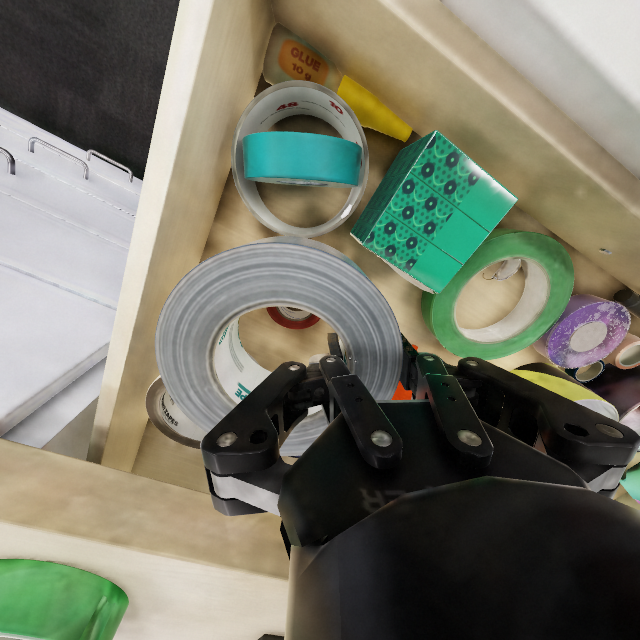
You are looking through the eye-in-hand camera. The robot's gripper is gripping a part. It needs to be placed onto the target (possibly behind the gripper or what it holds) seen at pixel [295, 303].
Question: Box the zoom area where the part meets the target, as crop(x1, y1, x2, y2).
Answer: crop(110, 150, 390, 430)
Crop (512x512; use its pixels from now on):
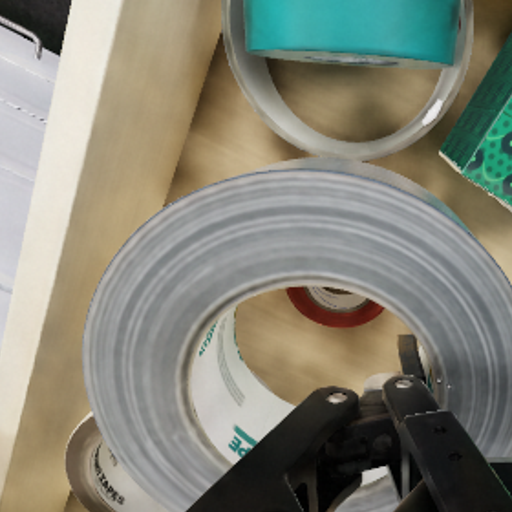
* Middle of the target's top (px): (339, 280)
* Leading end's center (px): (328, 334)
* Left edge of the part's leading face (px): (154, 301)
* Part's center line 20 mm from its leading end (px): (323, 357)
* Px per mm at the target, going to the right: 2.1
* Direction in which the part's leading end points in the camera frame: [-0.01, -0.38, 0.93]
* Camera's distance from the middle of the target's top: 22.0 cm
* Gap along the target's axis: 38 mm
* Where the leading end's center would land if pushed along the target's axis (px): (336, 296)
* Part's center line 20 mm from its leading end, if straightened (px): (323, 361)
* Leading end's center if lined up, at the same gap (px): (332, 316)
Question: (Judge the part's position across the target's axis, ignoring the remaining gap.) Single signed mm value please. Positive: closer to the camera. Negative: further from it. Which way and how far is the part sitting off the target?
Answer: -9
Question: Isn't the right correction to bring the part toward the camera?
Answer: Yes
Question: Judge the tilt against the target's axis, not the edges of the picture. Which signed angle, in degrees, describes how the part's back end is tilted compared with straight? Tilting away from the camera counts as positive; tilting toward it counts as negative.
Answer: -4°
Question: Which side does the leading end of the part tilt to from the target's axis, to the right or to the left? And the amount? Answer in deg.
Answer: Right, 1°
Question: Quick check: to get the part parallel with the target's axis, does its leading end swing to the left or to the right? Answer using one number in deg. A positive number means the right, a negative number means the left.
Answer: -1
